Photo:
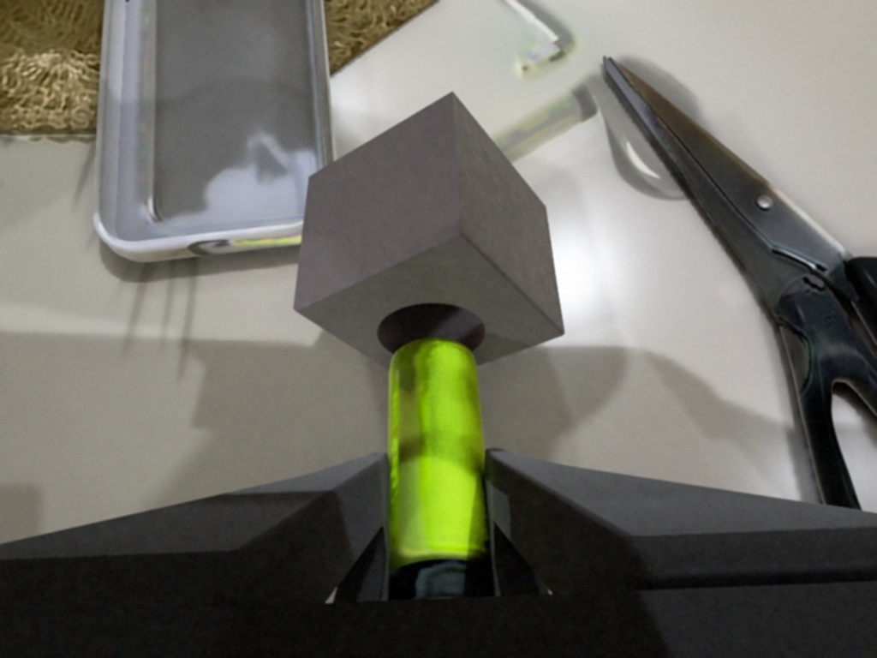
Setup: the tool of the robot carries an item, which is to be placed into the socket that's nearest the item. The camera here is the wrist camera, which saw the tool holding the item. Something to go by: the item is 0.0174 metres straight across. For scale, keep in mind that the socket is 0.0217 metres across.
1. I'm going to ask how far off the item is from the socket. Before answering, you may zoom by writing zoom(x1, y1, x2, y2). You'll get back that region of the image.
zoom(220, 238, 640, 658)
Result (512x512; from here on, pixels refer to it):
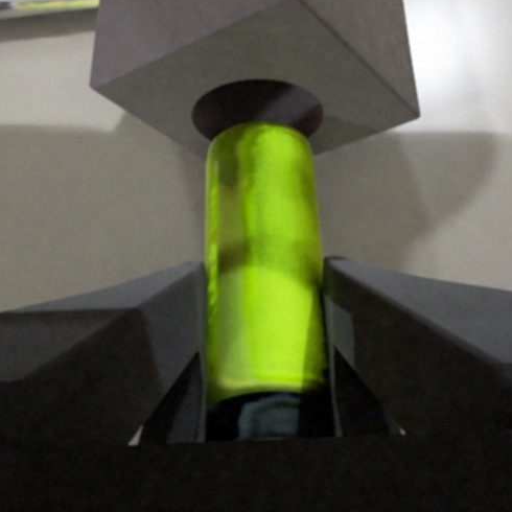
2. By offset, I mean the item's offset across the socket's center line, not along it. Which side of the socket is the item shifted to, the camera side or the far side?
The far side, 3 mm.
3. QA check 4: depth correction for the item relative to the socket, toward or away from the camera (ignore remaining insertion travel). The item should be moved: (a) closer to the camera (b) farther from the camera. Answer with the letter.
a
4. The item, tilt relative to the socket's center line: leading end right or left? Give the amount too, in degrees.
left, 1°
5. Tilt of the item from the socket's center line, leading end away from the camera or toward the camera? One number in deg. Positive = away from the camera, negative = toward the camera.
6
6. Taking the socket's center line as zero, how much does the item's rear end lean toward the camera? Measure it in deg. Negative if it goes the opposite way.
6
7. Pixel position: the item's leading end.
[259, 150]
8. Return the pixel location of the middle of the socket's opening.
[257, 117]
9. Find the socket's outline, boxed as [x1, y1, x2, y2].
[191, 78, 323, 150]
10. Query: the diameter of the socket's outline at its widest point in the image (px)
133 px
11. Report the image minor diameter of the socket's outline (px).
71 px
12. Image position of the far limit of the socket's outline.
[258, 150]
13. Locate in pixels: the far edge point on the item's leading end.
[260, 179]
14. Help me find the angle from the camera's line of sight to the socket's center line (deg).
57°
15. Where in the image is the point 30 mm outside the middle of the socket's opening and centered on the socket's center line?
[261, 292]
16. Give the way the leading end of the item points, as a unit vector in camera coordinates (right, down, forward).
[-0.03, -0.77, 0.63]
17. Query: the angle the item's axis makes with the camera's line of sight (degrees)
53°
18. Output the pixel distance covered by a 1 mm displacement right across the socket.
6.1
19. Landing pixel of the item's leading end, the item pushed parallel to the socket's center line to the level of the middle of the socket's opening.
[259, 125]
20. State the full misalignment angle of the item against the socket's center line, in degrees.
6°
